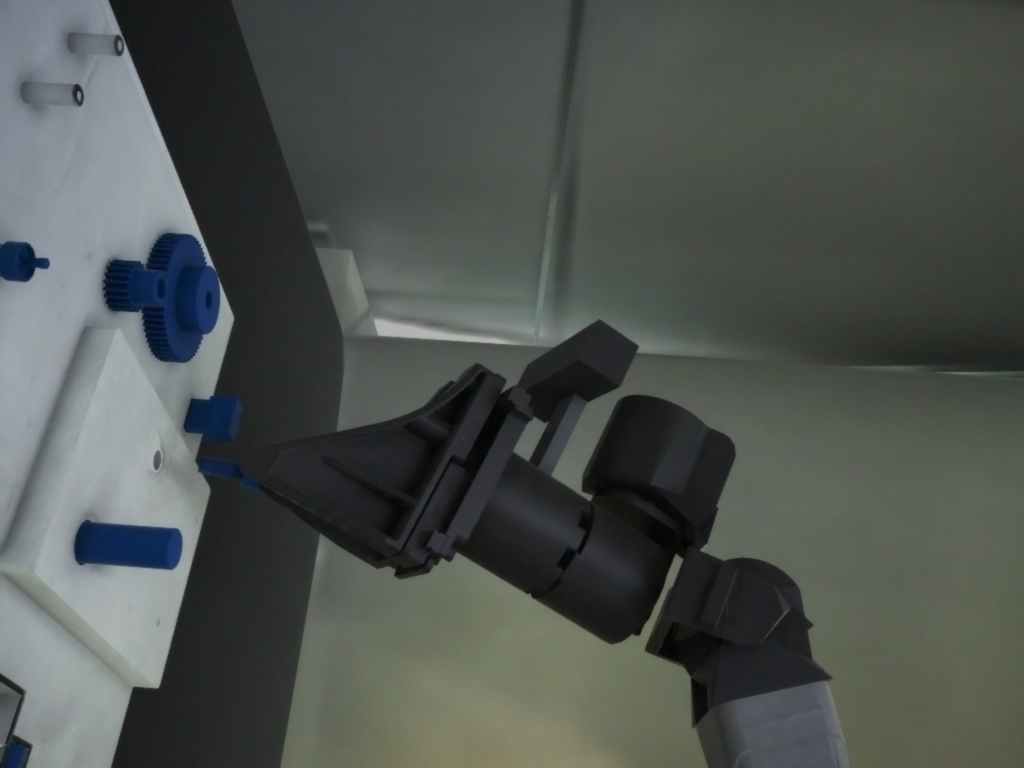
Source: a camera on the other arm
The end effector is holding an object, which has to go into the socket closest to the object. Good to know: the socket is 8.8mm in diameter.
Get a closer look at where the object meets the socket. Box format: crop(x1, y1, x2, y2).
crop(120, 390, 270, 540)
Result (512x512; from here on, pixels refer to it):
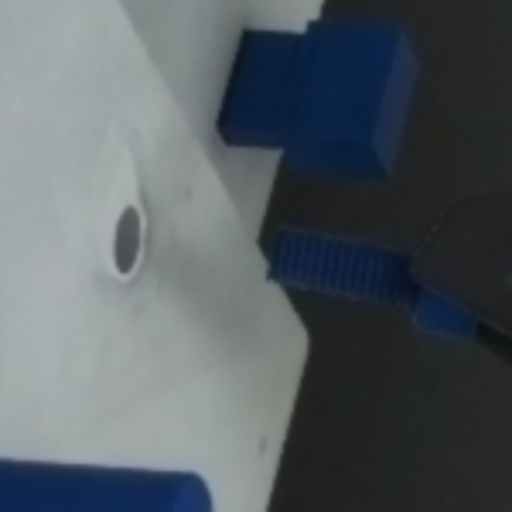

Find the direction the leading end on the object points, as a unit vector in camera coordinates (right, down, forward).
[-0.94, -0.22, -0.24]

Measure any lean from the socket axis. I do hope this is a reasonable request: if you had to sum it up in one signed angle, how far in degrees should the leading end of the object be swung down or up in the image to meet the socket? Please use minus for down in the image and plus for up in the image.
-7°

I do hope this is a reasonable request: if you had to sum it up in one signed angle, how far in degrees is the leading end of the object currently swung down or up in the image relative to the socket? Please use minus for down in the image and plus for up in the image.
+7°

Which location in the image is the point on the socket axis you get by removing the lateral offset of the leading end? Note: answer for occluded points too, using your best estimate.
(267, 250)

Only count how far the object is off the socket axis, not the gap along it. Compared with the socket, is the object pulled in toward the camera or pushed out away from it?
Pushed out

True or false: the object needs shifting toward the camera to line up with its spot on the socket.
True

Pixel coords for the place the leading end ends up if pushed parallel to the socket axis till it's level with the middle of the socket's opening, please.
(133, 242)

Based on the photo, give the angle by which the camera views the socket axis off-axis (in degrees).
69

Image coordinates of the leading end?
(272, 252)

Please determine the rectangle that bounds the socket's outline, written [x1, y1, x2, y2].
[115, 206, 141, 273]

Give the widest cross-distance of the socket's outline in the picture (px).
67

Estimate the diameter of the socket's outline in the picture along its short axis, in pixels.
25

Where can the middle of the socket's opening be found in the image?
(128, 239)

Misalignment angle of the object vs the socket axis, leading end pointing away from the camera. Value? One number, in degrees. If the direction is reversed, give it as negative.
-18

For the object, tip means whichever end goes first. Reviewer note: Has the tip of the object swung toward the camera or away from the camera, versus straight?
The tip has swung 18° toward the camera.

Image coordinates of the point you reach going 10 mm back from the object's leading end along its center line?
(348, 267)

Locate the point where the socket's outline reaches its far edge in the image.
(141, 240)

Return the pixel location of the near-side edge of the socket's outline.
(115, 239)
